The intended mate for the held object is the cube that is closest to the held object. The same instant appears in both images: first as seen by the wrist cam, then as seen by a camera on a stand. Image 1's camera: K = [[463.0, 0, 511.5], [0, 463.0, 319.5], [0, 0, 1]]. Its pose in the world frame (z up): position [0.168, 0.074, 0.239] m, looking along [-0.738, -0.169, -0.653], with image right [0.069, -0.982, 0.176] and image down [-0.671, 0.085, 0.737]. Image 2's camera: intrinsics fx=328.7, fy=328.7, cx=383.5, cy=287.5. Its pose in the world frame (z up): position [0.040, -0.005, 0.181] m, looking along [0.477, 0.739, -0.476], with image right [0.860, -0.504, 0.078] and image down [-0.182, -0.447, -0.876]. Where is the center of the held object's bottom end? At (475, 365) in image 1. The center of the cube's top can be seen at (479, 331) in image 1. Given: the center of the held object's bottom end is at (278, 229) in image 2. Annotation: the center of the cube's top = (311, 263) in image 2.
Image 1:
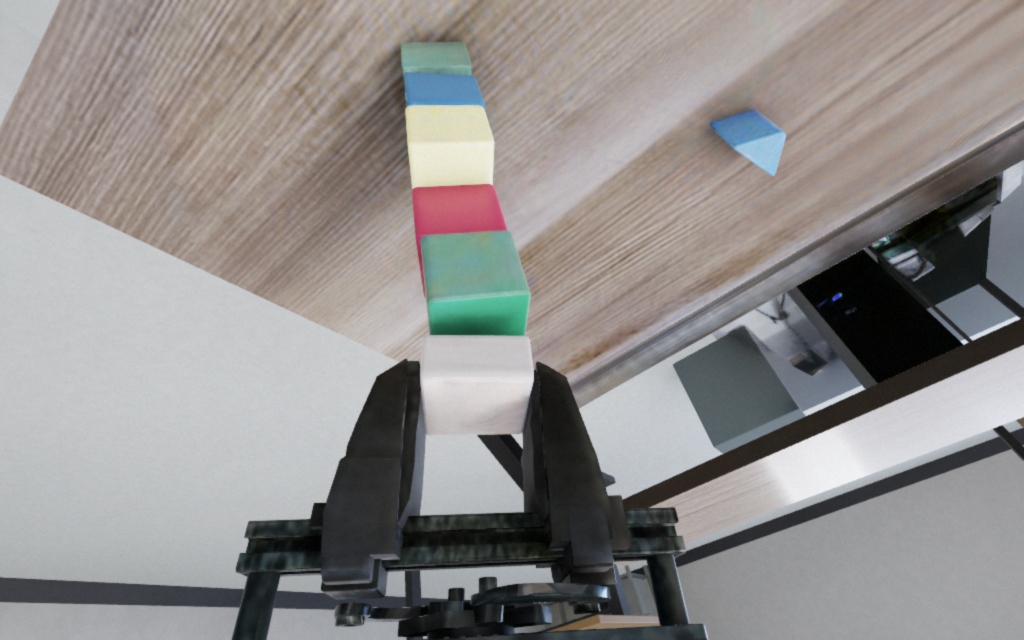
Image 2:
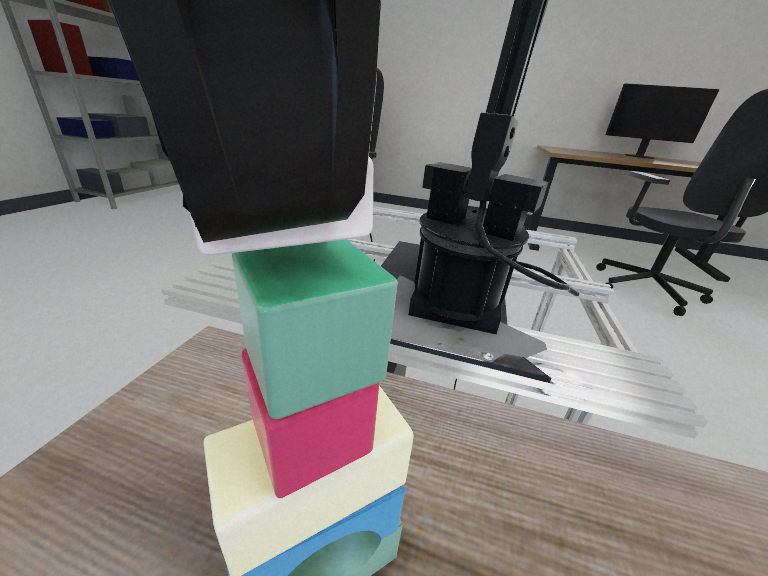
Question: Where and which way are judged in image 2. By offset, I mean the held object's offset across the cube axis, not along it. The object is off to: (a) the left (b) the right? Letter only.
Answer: a
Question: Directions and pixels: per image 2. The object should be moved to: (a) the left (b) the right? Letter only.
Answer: b
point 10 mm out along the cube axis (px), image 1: (484, 357)
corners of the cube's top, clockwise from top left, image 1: (426, 300), (532, 292), (523, 357), (432, 366)
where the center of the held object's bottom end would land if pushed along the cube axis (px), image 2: (280, 263)
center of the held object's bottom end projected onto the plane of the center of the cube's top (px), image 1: (471, 345)
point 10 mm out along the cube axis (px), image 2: (310, 220)
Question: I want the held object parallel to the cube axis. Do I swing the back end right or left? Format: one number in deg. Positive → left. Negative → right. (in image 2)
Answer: -2.0
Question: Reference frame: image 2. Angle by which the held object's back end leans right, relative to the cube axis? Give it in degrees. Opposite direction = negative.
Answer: -2.0
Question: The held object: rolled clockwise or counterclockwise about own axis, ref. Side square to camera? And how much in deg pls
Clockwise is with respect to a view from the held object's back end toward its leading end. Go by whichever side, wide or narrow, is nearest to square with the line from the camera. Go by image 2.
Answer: counterclockwise, 11.6°
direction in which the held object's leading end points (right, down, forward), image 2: [-0.02, 0.92, 0.39]
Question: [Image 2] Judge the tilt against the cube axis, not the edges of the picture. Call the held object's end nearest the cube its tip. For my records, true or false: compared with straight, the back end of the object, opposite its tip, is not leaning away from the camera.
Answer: False
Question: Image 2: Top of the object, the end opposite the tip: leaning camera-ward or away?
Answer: Away
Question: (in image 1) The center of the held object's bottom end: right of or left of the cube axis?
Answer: left
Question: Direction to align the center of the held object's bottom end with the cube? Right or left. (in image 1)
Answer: right
